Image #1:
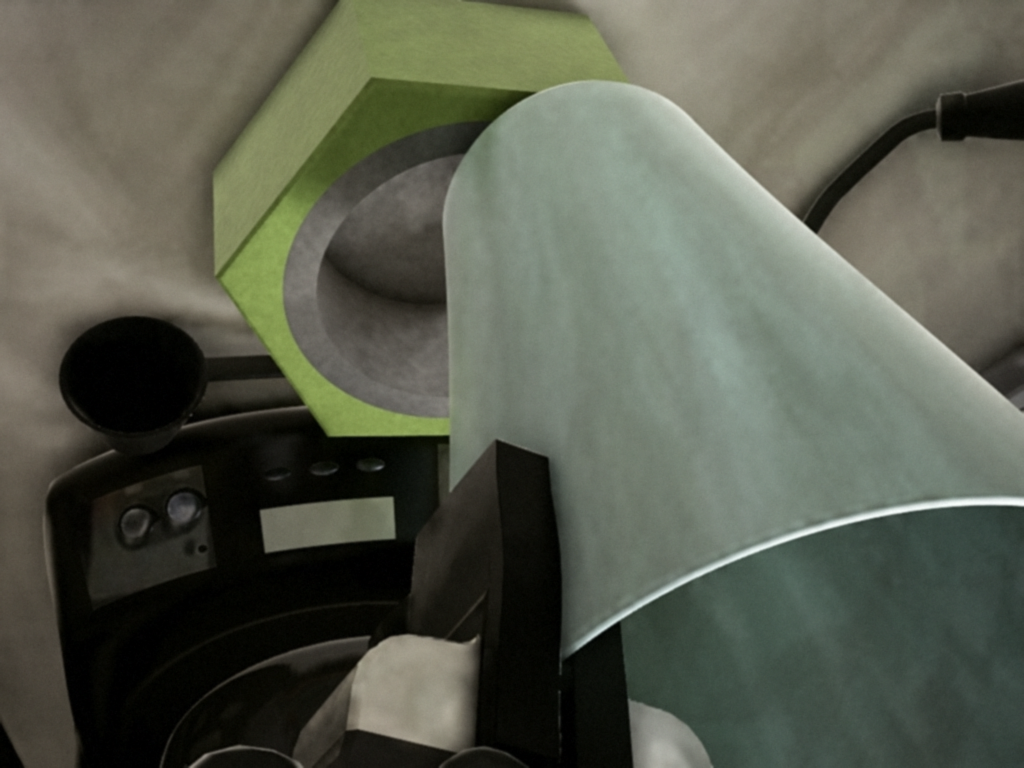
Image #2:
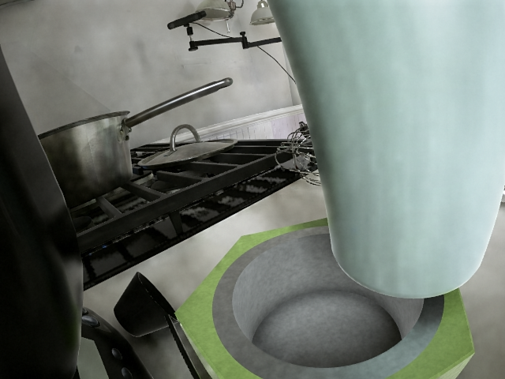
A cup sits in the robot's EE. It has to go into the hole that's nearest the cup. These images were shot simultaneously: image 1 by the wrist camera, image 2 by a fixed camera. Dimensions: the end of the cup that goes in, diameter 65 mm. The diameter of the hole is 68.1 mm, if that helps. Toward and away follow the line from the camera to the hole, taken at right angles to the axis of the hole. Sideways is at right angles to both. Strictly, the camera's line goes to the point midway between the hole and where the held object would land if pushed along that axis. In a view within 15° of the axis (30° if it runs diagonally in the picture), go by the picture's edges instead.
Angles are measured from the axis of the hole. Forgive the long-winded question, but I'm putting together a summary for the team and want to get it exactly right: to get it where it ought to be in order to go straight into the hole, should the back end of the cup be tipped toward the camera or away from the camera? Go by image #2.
Toward
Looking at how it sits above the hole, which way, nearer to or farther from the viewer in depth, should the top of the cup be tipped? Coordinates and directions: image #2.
Toward the viewer
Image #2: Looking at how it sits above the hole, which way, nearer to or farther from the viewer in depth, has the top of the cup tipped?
Away from the viewer
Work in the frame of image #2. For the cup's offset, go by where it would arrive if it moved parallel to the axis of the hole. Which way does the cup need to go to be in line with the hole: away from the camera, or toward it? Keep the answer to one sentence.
It needs to go toward the camera.
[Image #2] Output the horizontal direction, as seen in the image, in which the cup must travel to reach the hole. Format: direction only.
left
